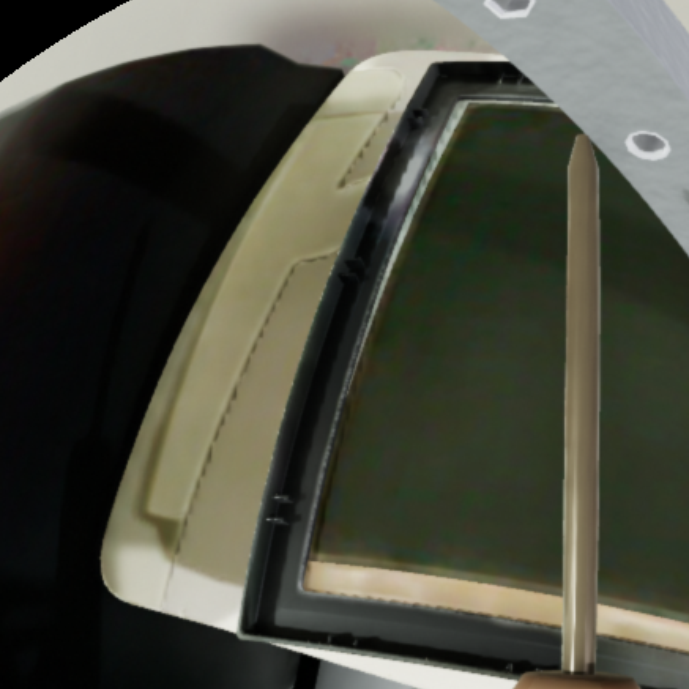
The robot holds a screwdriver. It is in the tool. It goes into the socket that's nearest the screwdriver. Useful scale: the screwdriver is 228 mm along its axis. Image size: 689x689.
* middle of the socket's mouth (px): (647, 145)
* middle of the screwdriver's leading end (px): (582, 137)
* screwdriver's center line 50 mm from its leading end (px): (584, 342)
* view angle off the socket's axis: 39°
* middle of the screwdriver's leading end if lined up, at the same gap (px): (641, 179)
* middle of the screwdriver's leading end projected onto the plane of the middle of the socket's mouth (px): (592, 105)

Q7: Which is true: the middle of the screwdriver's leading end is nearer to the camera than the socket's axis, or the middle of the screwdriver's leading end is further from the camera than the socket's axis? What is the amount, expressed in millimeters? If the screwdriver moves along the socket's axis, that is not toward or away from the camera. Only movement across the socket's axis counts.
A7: nearer, 8.8 mm

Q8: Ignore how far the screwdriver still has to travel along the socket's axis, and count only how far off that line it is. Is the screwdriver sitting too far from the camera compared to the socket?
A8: No

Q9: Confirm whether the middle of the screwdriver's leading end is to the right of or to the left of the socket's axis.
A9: left

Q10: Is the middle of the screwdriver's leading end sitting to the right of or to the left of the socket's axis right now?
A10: left

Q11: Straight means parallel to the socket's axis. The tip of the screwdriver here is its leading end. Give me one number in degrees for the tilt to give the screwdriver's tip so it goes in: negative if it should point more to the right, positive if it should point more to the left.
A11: -10°

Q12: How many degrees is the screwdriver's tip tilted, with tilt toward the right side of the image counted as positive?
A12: -10°

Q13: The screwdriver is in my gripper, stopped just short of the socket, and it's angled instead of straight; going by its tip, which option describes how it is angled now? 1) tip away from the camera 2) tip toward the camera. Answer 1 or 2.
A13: 2

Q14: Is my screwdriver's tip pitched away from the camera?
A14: No.
